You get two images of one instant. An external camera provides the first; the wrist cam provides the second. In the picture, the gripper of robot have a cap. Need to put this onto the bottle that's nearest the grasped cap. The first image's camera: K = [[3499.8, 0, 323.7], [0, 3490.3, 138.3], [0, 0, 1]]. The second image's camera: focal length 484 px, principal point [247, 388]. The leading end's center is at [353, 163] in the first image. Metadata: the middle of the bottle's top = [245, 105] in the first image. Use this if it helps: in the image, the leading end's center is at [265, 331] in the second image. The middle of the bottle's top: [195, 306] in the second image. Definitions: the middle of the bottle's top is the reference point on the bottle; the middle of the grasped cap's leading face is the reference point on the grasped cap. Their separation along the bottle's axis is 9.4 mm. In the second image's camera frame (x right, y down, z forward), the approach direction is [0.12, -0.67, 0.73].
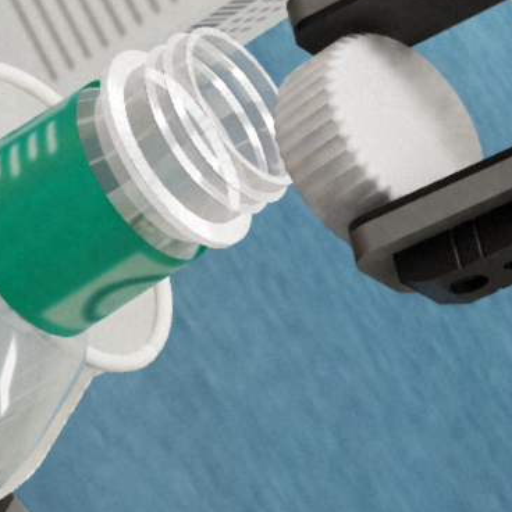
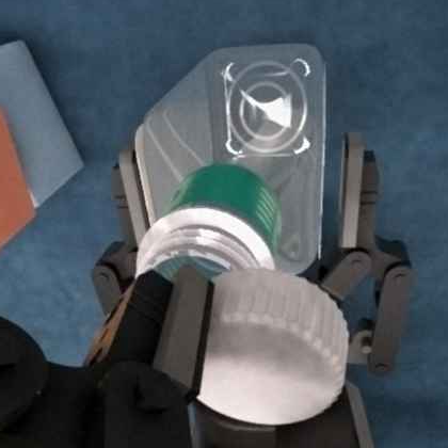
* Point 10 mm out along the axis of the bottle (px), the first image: [291, 75]
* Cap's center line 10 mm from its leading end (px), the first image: [394, 135]
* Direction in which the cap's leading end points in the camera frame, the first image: [-0.68, 0.47, 0.56]
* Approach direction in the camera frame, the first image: [-0.78, 0.49, 0.39]
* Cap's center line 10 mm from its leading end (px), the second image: [258, 365]
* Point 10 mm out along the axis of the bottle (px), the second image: [186, 330]
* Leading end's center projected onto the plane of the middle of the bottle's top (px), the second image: [269, 308]
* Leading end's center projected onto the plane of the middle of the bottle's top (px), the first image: [309, 190]
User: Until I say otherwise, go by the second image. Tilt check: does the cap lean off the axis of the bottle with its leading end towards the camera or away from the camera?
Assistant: Towards
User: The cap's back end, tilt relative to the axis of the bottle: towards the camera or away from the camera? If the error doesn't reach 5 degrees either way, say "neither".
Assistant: Away
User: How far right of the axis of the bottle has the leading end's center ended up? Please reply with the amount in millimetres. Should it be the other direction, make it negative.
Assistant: 17.4
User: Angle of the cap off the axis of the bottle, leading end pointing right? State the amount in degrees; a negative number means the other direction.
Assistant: 1
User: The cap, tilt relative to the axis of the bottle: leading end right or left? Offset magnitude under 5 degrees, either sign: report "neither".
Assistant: neither
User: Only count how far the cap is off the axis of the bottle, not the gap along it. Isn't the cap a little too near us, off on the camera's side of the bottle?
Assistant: Yes
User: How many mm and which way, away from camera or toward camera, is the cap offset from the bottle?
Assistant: 5.1 mm toward the camera.
